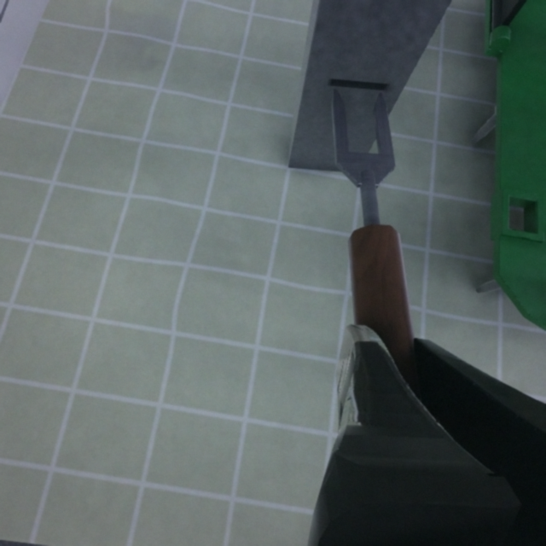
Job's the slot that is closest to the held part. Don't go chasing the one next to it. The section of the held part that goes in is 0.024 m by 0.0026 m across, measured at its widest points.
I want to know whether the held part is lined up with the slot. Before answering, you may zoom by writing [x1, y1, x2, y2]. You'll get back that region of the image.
[250, 20, 490, 260]
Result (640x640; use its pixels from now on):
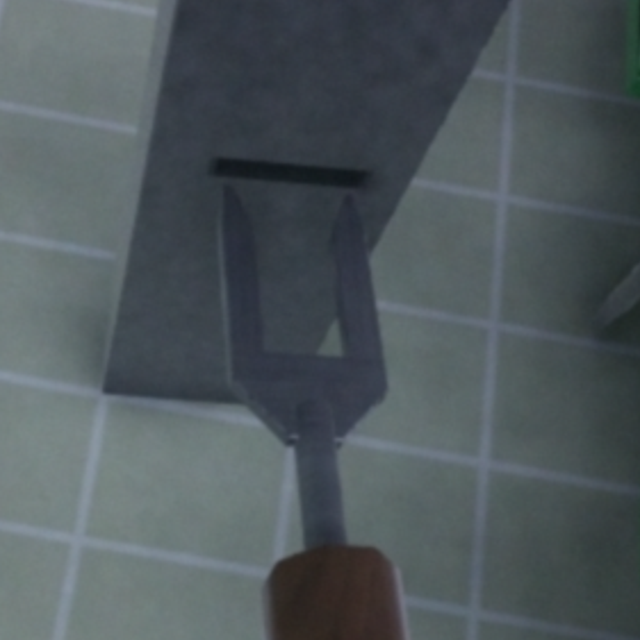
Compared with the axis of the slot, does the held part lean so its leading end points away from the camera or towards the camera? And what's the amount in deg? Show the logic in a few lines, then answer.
If it were straight, the held part would be seen about 50° from end-on
It's seen about 41° from end-on
Its tail end leans 50 - 41 = 9° towards the camera, so its leading end points away from the camera
So: 9° away
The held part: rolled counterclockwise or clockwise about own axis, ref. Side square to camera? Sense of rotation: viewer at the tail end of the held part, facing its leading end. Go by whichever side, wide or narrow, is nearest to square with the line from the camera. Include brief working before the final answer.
Across its leading end, its midline runs from (221, 189) to (352, 200)
Square to the camera, that would run from (220, 210) to (356, 179)
So it's rolled about 21° clockwise
So: Clockwise
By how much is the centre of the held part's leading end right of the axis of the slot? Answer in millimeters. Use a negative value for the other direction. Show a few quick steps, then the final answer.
Leading end at (287, 195), slot at (289, 173)
Gap along the axis ≈ 5.8 mm
Pushed straight in, it lands at (287, 166)
Its miss has a component of 2.7 px left
Scale that way ≈ 6.11 px/mm
Offset = 2.7 / 6.11 = 0.4 mm
So: -0.4
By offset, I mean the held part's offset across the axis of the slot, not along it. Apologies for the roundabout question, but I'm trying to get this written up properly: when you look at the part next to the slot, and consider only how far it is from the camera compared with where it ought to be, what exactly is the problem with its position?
It's too close to the camera
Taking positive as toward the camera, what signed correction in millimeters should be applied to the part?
-1.8 mm
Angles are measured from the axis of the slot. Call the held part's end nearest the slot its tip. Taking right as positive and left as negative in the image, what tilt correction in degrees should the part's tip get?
4°
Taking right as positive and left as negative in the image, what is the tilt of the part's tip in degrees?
-4°
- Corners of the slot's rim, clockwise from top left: (218, 157), (368, 171), (359, 188), (213, 175)
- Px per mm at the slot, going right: 6.1
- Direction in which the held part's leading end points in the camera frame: [0.01, -0.91, 0.42]
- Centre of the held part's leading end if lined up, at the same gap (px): (289, 202)
